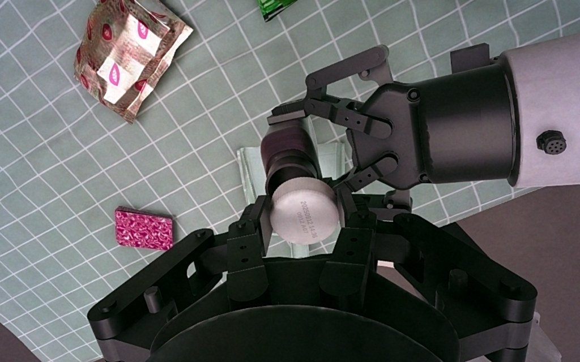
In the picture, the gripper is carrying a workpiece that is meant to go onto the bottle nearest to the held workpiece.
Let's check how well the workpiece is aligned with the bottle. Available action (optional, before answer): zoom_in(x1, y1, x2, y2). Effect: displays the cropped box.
zoom_in(220, 110, 380, 270)
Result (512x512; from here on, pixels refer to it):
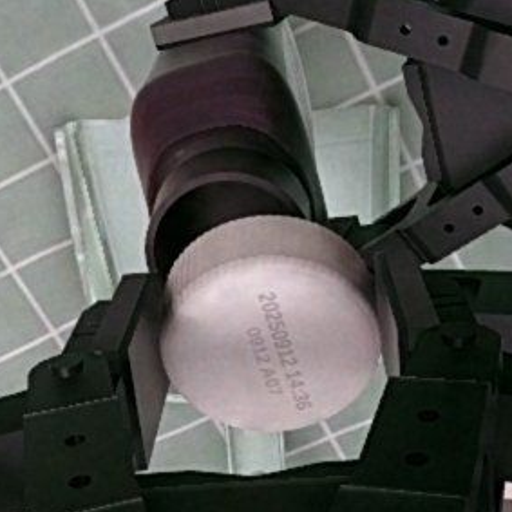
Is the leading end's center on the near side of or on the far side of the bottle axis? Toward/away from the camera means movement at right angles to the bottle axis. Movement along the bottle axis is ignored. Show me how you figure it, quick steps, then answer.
Leading end at (268, 302), bottle at (228, 252)
Gap along the axis ≈ 10.8 mm
Pushed straight on, it lands at (268, 279)
Its miss has a component of 25.1 px to the far side
Scale that way ≈ 4.4 px/mm
Offset = 25.1 / 4.4 = 5.7 mm
Answer: Far side
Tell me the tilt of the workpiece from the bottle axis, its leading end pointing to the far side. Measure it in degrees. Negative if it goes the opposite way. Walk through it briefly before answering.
Leading end at (268, 302)
10 mm back along its center line: (269, 335)
If it were straight, that would be at (268, 326)
The difference has a component of 8.8 px to the far side
At about 4.71 px/mm, that's 8.8 / 4.71 = 1.9 mm
Its tail end leans asin(1.9 / 10) = 11° that way, so its leading end points to the near side
Answer: -11
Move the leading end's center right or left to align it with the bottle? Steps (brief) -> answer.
Leading end at (268, 302), bottle at (228, 252)
Gap along the axis ≈ 10.8 mm
Pushed straight on, it lands at (268, 279)
Its miss has a component of 41.5 px right
Scale that way ≈ 4.83 px/mm
Offset = 41.5 / 4.83 = 8.6 mm
Answer: Left
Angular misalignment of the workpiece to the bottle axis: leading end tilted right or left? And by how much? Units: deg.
Left, 2°
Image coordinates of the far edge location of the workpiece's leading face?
(263, 382)
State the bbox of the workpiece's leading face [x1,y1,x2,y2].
[164, 214, 374, 381]
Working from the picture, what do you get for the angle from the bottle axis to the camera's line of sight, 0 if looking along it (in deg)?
24°
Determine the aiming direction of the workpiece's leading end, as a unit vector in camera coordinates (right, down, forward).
[0.02, -0.54, 0.84]
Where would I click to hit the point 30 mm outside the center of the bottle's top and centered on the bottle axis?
(221, 320)
